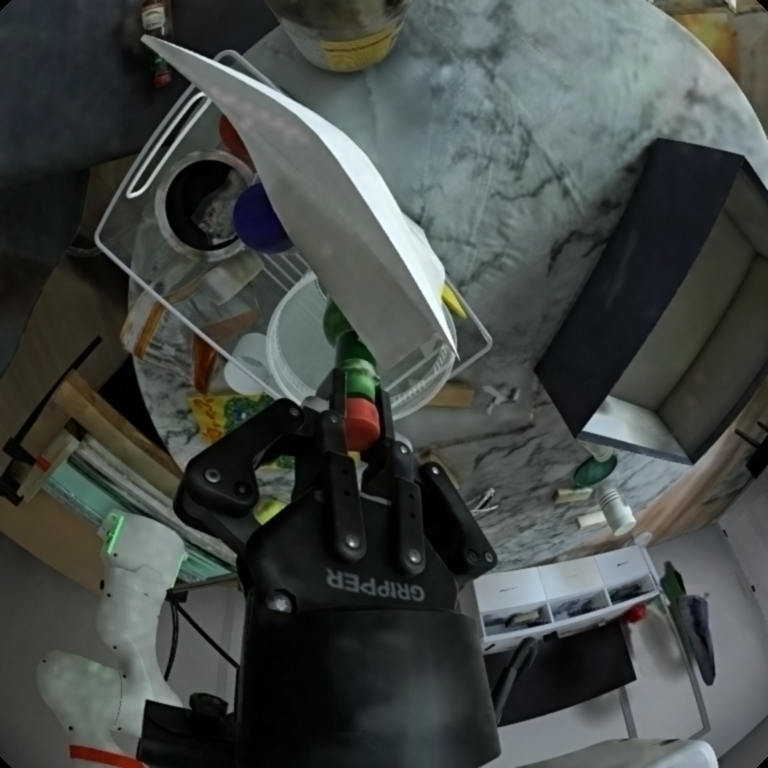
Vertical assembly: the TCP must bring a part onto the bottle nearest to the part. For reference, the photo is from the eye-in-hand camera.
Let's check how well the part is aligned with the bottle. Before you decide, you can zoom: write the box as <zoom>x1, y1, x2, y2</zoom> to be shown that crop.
<zoom>300, 370, 400, 470</zoom>
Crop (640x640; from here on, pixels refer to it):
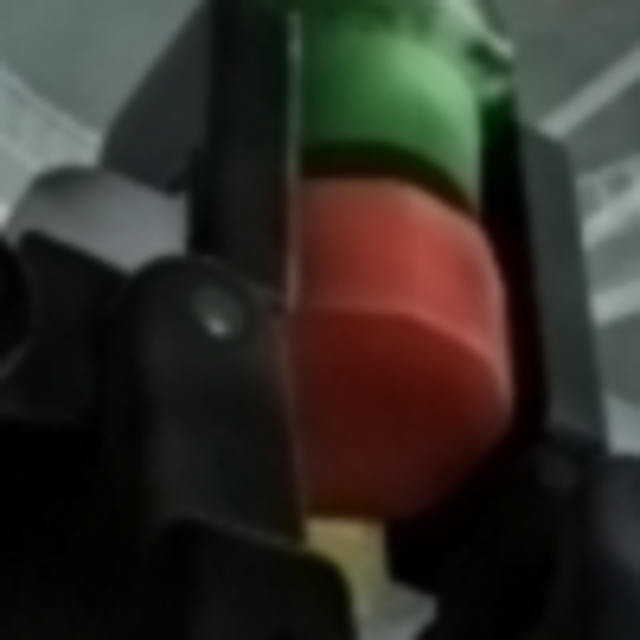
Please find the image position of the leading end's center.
[349, 289]
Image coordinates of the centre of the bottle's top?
[351, 239]
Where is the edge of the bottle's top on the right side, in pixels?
[481, 238]
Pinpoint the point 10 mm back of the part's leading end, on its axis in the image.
[350, 379]
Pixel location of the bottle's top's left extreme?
[221, 238]
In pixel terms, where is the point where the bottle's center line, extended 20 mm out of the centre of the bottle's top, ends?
[352, 419]
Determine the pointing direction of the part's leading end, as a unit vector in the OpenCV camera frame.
[-0.07, -0.61, 0.79]
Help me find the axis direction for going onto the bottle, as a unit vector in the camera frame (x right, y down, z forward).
[-0.06, -0.61, 0.79]
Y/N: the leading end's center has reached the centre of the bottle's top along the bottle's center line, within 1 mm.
no
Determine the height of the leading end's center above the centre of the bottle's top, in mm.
4 mm
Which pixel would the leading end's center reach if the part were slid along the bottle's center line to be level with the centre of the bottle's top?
[349, 254]
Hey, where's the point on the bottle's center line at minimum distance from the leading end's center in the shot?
[351, 273]
